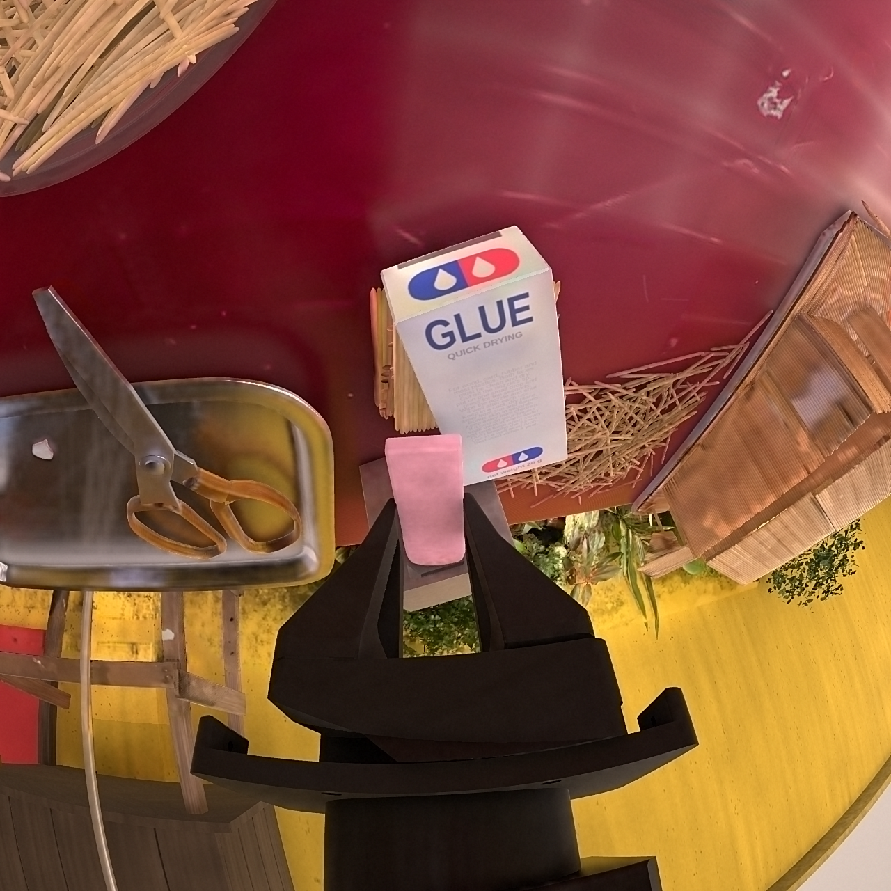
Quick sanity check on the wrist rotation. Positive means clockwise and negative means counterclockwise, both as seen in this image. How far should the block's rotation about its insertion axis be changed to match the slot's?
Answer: -9°
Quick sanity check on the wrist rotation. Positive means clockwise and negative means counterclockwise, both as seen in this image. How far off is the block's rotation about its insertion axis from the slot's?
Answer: 9°
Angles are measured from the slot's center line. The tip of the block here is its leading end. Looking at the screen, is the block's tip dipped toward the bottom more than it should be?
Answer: Yes
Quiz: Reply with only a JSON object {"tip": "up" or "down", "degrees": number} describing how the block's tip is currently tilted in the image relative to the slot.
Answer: {"tip": "down", "degrees": 17}
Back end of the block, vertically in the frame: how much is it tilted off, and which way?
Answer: 17°, up
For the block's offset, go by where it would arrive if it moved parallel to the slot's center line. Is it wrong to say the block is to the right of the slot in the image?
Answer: No
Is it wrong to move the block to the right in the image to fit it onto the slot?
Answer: Yes
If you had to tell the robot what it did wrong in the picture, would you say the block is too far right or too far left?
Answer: I'd say it's too far right.
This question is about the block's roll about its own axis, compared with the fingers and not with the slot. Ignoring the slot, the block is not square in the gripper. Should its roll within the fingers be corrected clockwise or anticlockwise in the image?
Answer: Anticlockwise
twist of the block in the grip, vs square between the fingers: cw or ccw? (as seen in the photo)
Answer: cw
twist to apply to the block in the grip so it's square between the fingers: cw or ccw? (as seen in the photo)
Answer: ccw
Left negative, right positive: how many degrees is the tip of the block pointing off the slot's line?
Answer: -10°
